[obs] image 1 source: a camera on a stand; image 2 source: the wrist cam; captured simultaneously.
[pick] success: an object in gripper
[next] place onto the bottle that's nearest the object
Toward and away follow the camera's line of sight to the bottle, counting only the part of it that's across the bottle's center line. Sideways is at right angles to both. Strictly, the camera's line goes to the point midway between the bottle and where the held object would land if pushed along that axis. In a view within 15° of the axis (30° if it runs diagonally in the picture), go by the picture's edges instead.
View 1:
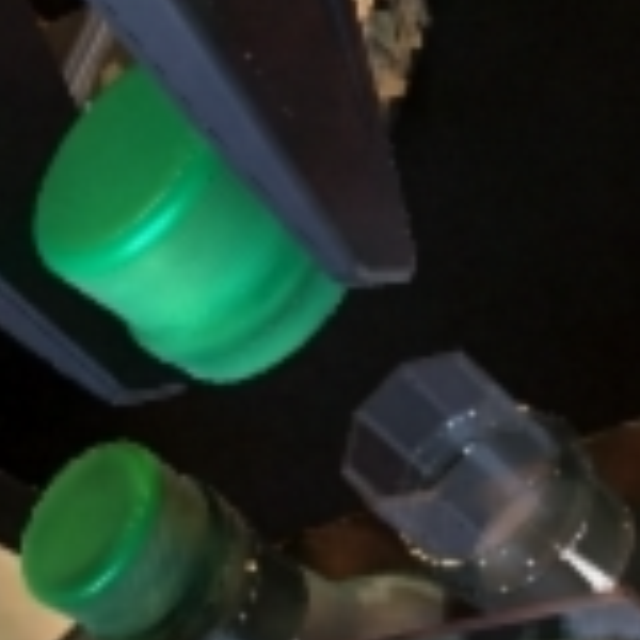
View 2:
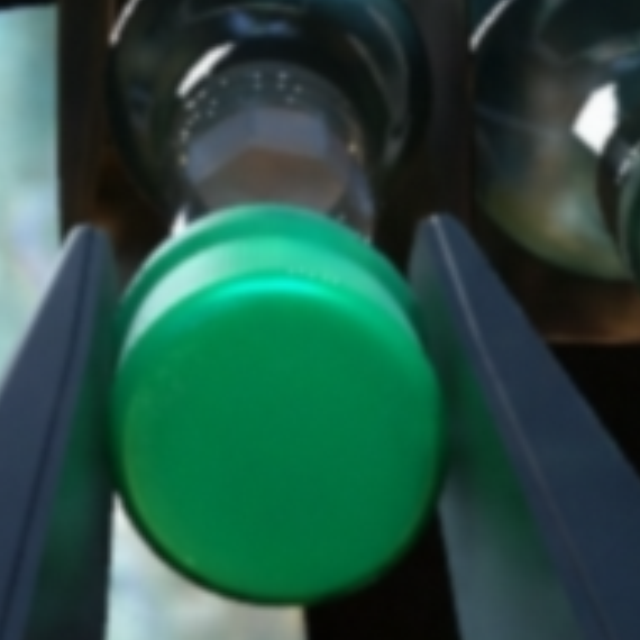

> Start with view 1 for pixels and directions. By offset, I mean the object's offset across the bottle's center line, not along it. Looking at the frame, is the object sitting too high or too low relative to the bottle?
Too high

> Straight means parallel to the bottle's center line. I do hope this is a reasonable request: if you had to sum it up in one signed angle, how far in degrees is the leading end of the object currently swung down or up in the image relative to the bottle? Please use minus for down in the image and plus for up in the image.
+3°

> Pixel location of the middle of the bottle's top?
(416, 428)

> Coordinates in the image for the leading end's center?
(267, 270)

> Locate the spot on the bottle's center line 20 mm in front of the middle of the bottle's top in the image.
(311, 332)

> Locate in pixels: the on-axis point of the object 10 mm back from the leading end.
(198, 212)

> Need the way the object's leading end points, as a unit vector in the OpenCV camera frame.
[0.59, 0.43, 0.69]

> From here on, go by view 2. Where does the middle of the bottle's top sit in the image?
(272, 232)

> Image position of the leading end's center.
(267, 352)

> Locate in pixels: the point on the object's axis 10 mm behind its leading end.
(271, 397)

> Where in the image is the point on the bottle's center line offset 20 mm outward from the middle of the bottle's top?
(275, 299)

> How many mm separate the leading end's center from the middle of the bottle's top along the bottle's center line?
28.5 mm

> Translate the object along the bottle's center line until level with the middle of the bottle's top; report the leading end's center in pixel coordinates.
(264, 247)

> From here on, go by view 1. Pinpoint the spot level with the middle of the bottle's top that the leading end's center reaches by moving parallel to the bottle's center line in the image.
(421, 415)

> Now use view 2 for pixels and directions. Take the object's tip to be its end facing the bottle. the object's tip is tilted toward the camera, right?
no

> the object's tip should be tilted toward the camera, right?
yes
